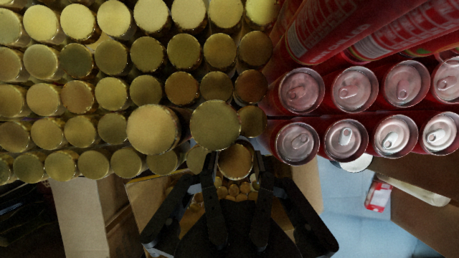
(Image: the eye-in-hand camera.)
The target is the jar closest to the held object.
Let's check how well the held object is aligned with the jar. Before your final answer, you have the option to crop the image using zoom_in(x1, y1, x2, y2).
zoom_in(190, 120, 290, 220)
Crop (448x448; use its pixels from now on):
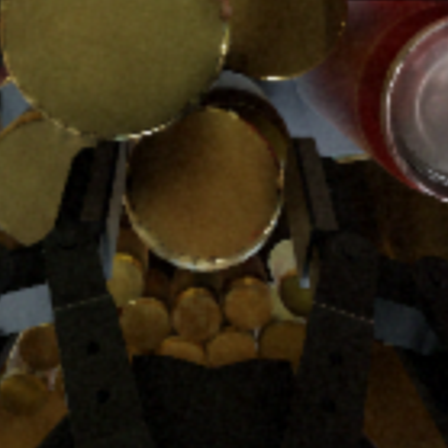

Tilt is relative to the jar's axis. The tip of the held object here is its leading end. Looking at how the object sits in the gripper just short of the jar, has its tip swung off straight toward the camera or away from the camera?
Its tip has swung 30° away from the camera.

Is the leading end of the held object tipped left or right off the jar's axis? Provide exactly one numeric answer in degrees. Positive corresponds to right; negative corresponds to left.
-6

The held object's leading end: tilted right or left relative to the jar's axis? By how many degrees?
6 degrees left

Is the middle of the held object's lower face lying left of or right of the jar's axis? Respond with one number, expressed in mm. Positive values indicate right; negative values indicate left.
-11

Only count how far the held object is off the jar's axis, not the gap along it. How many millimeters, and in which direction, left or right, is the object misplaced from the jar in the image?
11 mm, left
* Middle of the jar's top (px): (231, 170)
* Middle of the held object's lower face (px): (202, 187)
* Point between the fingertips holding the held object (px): (205, 165)
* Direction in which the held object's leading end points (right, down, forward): [0.00, 0.42, 0.91]
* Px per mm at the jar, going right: 2.9
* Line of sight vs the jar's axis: 18 degrees

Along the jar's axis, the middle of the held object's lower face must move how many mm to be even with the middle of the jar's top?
Can't tell exactly from this far: roughly 0 to 22 mm. A closer look would help.
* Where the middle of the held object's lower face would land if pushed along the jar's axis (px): (201, 174)
